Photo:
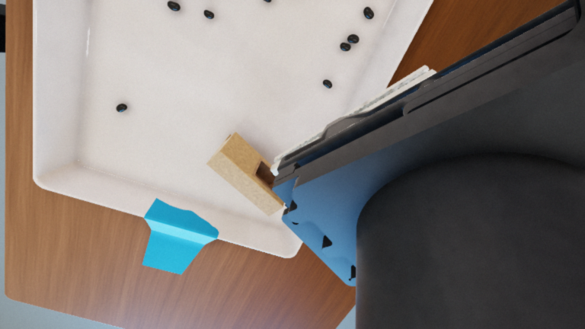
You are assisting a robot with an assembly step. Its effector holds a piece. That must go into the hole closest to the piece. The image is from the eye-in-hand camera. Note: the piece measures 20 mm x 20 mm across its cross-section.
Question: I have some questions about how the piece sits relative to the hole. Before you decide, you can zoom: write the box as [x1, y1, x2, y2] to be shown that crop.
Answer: [230, 130, 330, 230]
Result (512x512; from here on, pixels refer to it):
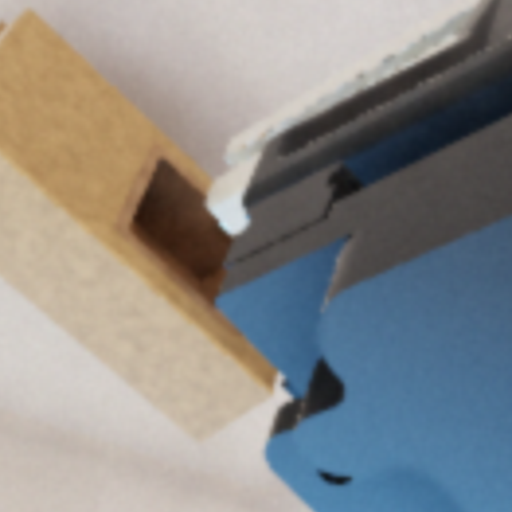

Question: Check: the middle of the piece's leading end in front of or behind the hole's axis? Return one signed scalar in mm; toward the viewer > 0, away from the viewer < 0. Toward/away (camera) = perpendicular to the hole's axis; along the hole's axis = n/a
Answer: 3.4

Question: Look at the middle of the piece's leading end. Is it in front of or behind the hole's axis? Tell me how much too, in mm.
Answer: In front, 3.4 mm

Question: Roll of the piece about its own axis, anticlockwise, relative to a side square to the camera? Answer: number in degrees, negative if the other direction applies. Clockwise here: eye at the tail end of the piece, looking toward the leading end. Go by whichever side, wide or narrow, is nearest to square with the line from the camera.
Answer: 23

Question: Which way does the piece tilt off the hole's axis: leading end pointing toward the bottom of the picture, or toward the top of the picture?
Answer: Up

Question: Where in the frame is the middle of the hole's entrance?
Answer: [195, 236]

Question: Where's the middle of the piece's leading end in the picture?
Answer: [258, 213]

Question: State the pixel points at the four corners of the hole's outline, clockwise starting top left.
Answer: [161, 154], [255, 242], [232, 323], [127, 229]

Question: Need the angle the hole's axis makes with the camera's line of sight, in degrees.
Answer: 59°

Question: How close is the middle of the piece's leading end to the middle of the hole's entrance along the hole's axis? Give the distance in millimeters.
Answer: 13.9 mm

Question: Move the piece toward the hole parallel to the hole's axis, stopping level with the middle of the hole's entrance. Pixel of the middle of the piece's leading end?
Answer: [198, 258]
